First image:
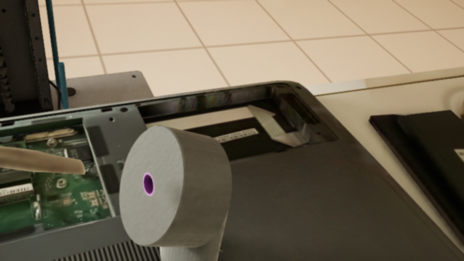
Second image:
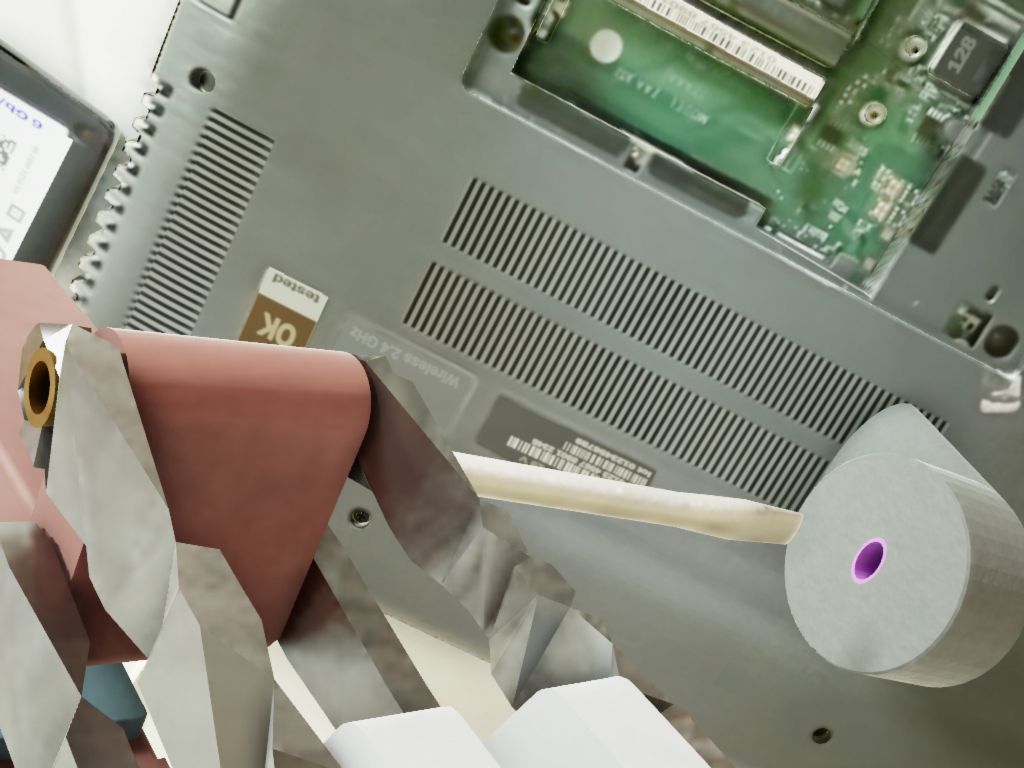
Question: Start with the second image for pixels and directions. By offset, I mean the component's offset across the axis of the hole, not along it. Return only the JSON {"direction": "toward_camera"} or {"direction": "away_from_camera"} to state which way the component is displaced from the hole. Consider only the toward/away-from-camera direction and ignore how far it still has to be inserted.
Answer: {"direction": "toward_camera"}

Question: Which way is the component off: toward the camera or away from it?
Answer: Toward the camera, 2.6 mm.

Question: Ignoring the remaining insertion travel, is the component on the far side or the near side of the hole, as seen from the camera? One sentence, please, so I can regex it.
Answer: It is on the near side.

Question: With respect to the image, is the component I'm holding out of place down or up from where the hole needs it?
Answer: up

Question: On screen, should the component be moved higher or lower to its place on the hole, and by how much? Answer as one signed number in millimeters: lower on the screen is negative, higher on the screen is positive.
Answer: -2.2 mm

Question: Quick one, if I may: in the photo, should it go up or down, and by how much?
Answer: Down, 2.2 mm

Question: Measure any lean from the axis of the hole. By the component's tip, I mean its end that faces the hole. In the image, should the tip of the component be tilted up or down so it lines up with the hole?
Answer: down
